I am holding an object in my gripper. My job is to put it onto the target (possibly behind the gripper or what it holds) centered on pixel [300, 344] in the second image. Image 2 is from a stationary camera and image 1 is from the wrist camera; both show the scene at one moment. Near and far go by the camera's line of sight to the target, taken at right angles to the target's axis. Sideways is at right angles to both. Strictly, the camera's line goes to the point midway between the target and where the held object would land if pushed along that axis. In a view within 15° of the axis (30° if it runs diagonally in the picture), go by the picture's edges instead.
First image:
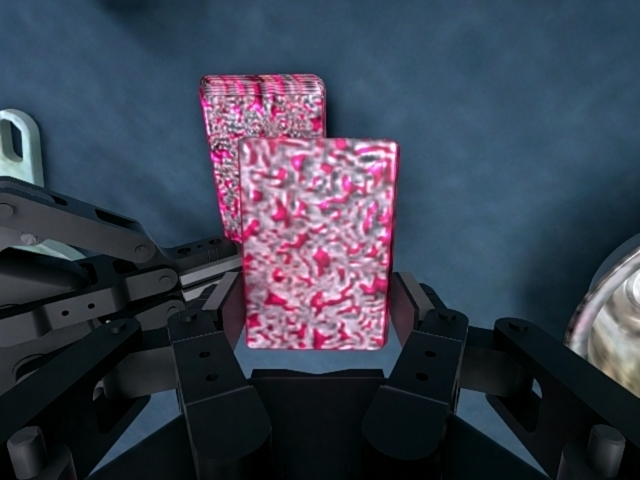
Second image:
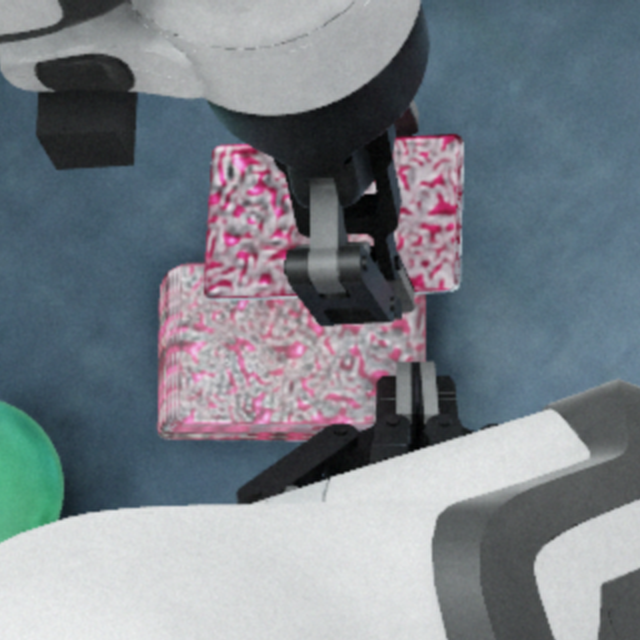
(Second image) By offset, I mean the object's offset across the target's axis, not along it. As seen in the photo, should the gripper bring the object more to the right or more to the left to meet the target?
It should bring it more to the left.
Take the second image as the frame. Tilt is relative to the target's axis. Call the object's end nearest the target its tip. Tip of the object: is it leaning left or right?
Right.
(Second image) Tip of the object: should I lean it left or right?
Left.
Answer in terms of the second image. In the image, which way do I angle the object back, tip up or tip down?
Tip up
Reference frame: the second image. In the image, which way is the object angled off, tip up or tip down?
Tip down
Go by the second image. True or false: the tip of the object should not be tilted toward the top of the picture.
False
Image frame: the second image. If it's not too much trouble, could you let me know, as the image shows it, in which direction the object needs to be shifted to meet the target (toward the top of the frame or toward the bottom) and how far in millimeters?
Toward the bottom of the frame, 33.7 mm
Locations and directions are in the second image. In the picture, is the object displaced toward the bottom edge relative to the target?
No
